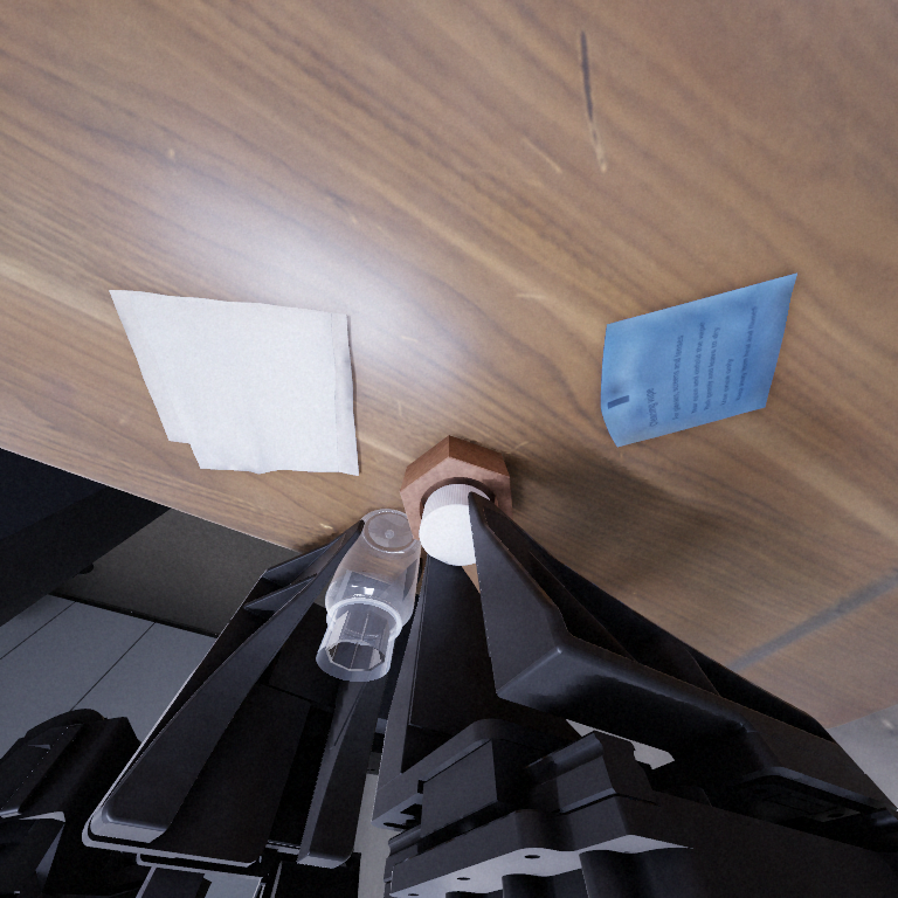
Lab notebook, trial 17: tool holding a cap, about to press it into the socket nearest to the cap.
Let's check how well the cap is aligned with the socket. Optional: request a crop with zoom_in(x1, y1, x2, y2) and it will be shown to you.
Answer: zoom_in(380, 440, 510, 570)
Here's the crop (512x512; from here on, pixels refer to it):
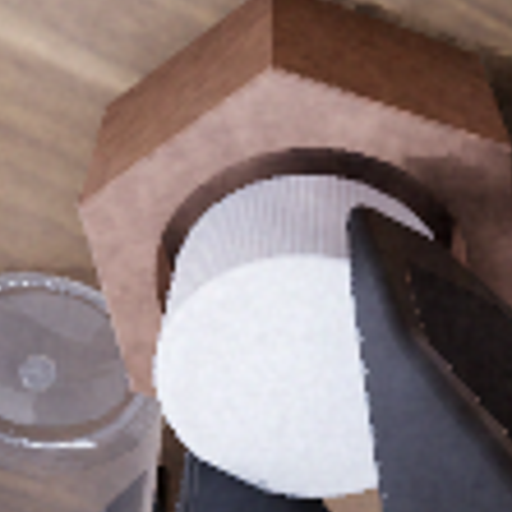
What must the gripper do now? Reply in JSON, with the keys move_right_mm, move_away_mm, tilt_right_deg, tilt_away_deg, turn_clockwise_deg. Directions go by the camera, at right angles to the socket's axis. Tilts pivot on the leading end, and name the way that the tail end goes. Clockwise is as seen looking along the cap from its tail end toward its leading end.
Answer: {"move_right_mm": -0.1, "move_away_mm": 0.0, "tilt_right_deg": 3, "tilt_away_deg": 2, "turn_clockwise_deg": 0}
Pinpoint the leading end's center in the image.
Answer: (311, 292)
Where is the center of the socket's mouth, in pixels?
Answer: (310, 279)
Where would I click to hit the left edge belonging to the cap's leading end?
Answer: (175, 292)
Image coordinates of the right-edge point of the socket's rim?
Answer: (466, 273)
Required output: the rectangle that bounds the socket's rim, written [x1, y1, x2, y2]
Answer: [154, 147, 466, 395]
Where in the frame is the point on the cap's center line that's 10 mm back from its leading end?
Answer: (309, 341)
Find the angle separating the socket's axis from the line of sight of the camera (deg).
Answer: 39
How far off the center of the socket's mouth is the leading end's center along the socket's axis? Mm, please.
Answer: 3 mm
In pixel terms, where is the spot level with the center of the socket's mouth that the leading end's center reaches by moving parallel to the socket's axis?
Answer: (310, 279)
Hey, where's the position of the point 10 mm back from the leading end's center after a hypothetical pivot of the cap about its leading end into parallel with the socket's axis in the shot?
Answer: (313, 344)
